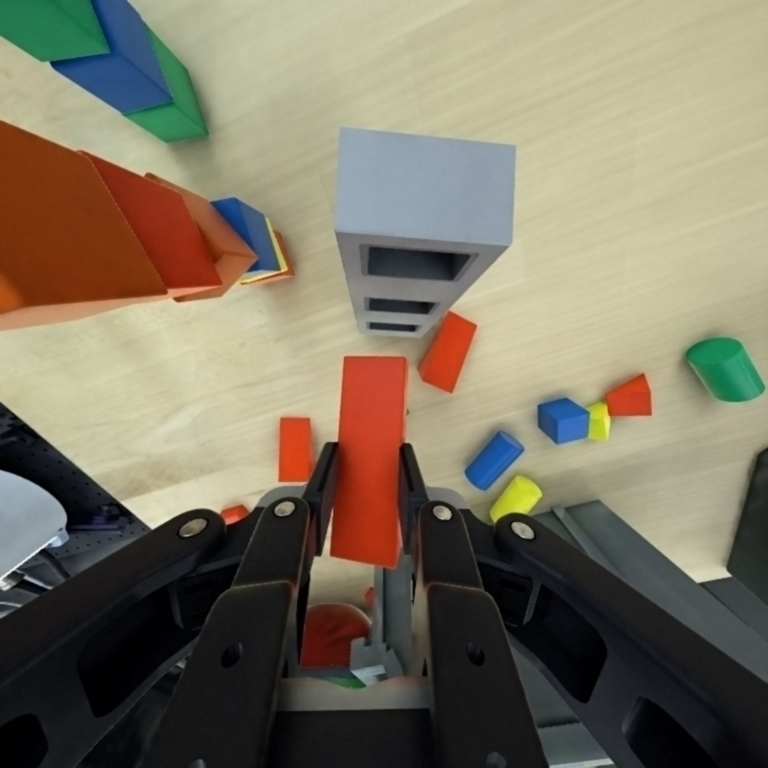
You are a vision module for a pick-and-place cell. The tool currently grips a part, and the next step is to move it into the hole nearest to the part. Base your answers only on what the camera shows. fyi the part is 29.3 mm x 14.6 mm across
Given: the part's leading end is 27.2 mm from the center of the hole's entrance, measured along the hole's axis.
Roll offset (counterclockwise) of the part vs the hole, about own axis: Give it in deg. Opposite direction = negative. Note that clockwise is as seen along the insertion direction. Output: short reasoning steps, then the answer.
Across its leading end, its midline runs from [348, 358] to [407, 359]
Matched to the hole, that would run from [346, 357] to [407, 361]
So it's rolled about 15° counterclockwise
=> 15

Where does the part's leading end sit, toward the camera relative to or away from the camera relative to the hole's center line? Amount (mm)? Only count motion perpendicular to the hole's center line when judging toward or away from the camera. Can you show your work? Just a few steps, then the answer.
Leading end at [377, 359], hole at [400, 306]
Gap along the axis ≈ 27.2 mm
Pushed straight in, it lands at [380, 303]
Its miss has a component of 2.3 px toward the camera
Scale that way ≈ 0.73 px/mm
Offset = 2.3 / 0.73 = 3.2 mm
=> Toward, 3.2 mm

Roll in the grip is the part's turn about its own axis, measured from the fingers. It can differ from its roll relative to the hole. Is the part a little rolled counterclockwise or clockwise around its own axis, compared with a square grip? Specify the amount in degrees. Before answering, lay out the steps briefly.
Across its leading end, its midline runs from [348, 358] to [407, 359]
Square in the fingers, that would run from [346, 357] to [407, 361]
So it's rolled about 15° counterclockwise
=> Counterclockwise, 15°

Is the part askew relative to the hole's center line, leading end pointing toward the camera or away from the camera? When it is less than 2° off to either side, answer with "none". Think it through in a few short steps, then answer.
If it were straight, the part would be seen about 83° from end-on
It's seen about 78° from end-on
Its tail end leans 83 - 78 = 5° toward the camera, so its leading end points away from the camera
=> Away
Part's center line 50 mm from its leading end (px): [371, 465]
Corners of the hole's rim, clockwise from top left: [368, 298], [436, 302], [427, 314], [368, 310]
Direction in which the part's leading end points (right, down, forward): [0.05, -0.99, 0.10]
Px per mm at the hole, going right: 2.0
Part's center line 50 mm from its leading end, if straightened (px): [372, 462]
